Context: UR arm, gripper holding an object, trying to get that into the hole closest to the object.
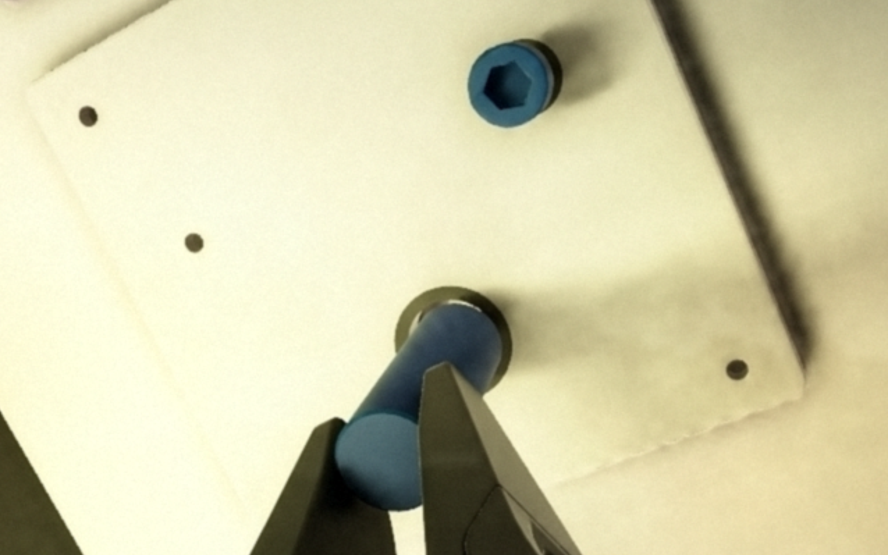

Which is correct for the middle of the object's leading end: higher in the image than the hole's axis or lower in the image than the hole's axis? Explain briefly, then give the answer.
Leading end at [458, 345], hole at [452, 344]
Gap along the axis ≈ 6.2 mm
Pushed straight in, it lands at [464, 336]
Its miss has a component of 9.4 px toward the top of the picture
Scale that way ≈ 5.18 px/mm
Offset = 9.4 / 5.18 = 1.8 mm
Answer: Higher

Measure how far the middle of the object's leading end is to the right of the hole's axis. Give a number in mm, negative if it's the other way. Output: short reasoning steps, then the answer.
Leading end at [458, 345], hole at [452, 344]
Gap along the axis ≈ 6.2 mm
Pushed straight in, it lands at [464, 336]
Its miss has a component of 11.6 px to the right
Scale that way ≈ 5.31 px/mm
Offset = 11.6 / 5.31 = 2.2 mm
Answer: 2.2

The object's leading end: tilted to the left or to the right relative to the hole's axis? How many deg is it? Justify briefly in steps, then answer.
Leading end at [458, 345]
30 mm back along its center line: [419, 410]
If it were straight, that would be at [422, 398]
The difference has a component of 2.7 px to the left
At about 6.27 px/mm, that's 2.7 / 6.27 = 0.4 mm
Its rear end leans asin(0.4 / 30) = 1° that way, so its leading end points to the right
Answer: Right, 1°

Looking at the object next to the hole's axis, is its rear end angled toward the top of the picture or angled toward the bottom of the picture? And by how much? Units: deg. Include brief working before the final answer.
Leading end at [458, 345]
30 mm back along its center line: [419, 410]
If it were straight, that would be at [422, 398]
The difference has a component of 12.0 px toward the bottom of the picture
At about 6.04 px/mm, that's 12.0 / 6.04 = 2.0 mm
Its rear end leans asin(2.0 / 30) = 4° that way, so its leading end points toward the top of the picture
Answer: Down, 4°

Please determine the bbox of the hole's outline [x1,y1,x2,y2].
[407, 299, 498, 388]

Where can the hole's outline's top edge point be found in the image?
[453, 299]

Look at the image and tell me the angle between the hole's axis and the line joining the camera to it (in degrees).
20°

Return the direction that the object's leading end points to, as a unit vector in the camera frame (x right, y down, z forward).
[0.23, -0.38, 0.89]

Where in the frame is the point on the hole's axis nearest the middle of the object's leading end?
[446, 354]
